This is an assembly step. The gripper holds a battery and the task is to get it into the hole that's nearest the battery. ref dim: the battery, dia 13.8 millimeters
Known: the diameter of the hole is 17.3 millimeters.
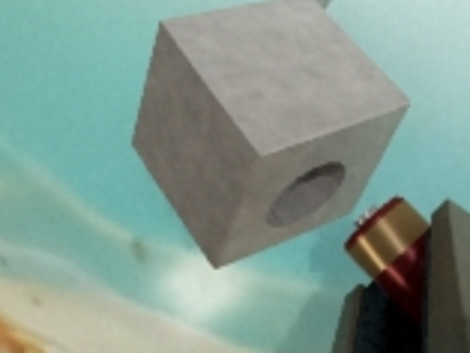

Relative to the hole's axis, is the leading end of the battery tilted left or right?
Left

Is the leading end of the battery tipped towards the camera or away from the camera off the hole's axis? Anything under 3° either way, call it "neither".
Towards

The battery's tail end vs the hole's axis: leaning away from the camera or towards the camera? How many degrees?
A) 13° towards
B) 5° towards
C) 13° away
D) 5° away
C

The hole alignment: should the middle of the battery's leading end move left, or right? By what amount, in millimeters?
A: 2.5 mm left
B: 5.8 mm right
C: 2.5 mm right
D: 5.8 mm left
D
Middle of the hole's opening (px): (306, 195)
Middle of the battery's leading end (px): (364, 214)
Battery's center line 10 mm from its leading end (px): (404, 254)
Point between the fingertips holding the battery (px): (440, 291)
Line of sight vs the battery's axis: 84°
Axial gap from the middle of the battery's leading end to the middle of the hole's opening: 9.8 mm
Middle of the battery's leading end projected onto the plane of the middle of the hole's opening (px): (330, 174)
